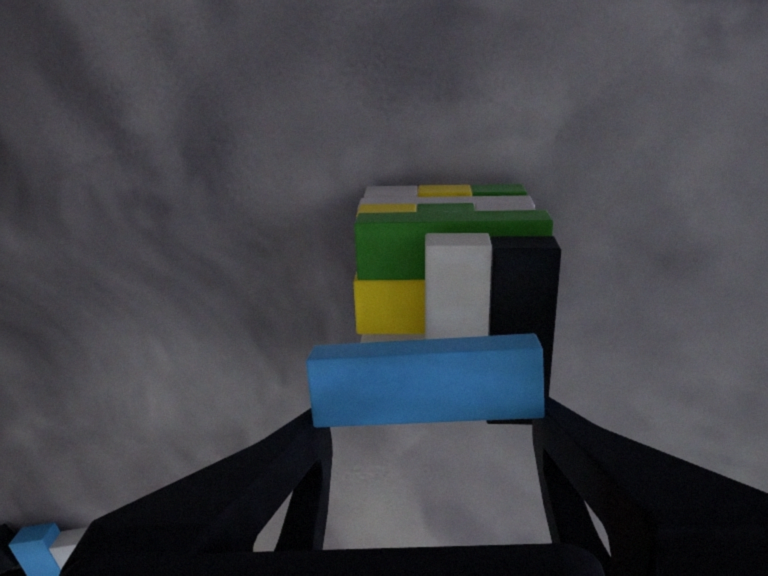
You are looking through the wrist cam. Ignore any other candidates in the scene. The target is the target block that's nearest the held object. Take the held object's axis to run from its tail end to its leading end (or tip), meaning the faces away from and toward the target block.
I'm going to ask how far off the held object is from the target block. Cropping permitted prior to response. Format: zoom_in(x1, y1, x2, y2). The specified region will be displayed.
zoom_in(240, 140, 610, 510)
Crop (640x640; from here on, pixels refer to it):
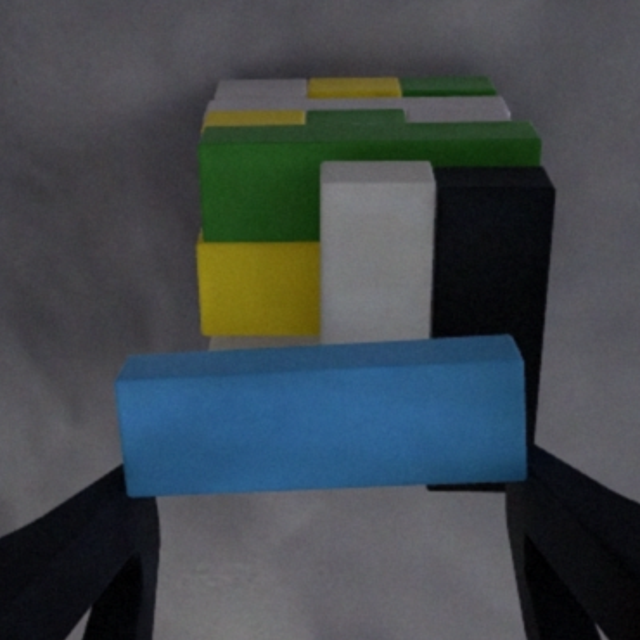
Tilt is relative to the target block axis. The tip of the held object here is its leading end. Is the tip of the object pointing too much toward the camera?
No
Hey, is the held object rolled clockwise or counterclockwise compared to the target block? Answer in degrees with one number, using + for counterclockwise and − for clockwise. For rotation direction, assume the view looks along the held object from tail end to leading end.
3
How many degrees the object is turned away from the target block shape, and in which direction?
3° counterclockwise
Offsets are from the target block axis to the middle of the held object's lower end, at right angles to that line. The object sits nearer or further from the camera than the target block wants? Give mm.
Further, 1.9 mm.
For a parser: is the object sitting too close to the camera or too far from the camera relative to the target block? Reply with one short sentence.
It is too far from the camera.
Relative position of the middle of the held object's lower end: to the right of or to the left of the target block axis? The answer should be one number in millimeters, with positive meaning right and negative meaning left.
10.1
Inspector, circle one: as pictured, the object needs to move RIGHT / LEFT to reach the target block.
Left
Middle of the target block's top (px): (260, 291)
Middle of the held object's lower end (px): (320, 401)
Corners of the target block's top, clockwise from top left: (193, 243), (322, 241), (324, 337), (200, 338)
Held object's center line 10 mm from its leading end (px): (319, 431)
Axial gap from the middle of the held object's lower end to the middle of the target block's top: 28.7 mm
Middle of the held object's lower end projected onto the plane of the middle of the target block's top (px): (322, 307)
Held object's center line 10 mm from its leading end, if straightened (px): (319, 442)
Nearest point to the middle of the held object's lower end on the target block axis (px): (246, 382)
